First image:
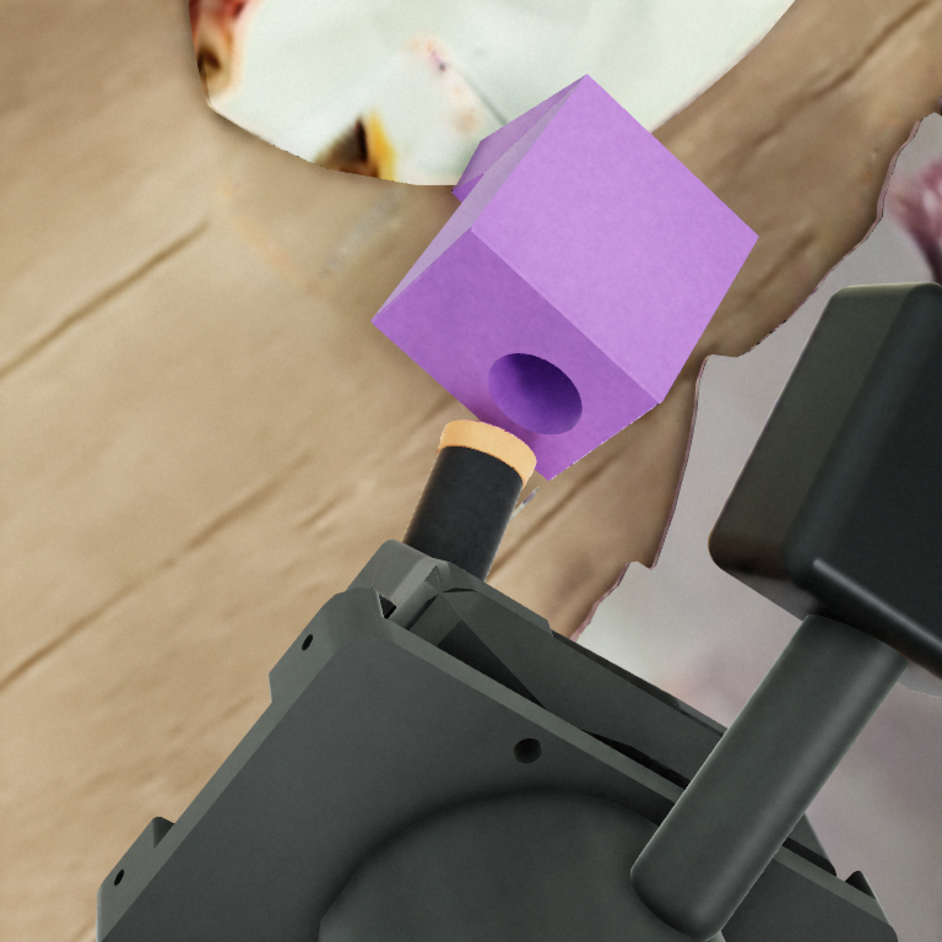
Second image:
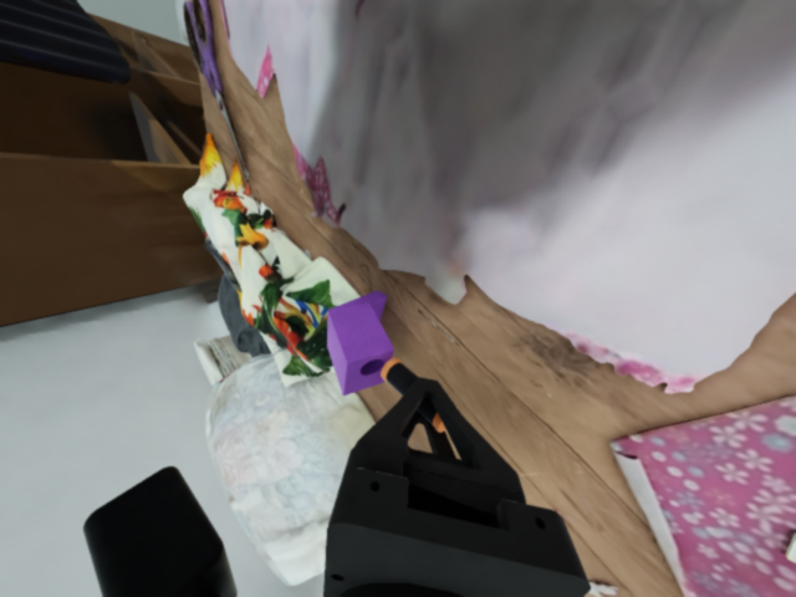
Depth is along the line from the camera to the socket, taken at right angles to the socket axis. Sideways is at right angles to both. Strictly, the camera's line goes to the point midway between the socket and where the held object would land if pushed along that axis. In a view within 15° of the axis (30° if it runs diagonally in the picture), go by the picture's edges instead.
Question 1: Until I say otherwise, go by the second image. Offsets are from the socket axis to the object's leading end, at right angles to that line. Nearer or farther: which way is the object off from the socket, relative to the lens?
Farther
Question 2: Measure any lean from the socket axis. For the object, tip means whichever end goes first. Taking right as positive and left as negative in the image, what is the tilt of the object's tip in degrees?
-18.5°
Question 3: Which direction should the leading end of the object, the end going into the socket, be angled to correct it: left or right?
right
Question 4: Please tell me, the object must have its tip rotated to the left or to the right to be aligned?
To the right.
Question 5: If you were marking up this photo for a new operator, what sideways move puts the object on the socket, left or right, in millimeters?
Left, 12 mm
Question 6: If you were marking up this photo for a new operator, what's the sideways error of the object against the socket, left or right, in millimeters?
Right, 12 mm
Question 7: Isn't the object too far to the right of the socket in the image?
Yes
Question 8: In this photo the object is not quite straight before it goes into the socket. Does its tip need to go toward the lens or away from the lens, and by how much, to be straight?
Toward the lens, 8.0°
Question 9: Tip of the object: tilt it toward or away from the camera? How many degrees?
Toward, 8.0°
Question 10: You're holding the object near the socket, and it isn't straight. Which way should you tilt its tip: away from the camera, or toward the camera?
toward
